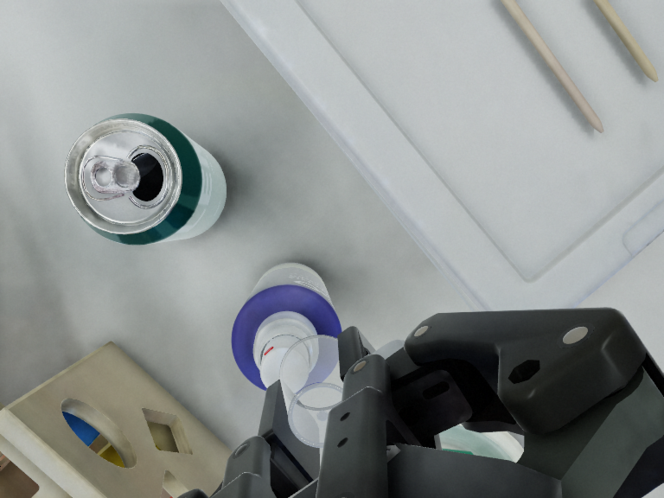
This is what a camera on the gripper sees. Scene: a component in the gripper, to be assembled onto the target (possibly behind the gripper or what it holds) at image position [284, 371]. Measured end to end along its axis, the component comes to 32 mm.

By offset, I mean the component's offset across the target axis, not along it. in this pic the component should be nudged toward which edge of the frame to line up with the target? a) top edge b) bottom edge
b

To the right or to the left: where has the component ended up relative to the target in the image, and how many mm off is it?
To the right, 11.9 mm

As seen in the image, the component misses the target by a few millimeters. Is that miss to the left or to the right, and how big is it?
To the right, 11.9 mm

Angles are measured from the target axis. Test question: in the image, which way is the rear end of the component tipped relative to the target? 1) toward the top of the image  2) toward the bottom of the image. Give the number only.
2

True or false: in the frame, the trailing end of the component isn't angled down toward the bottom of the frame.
False
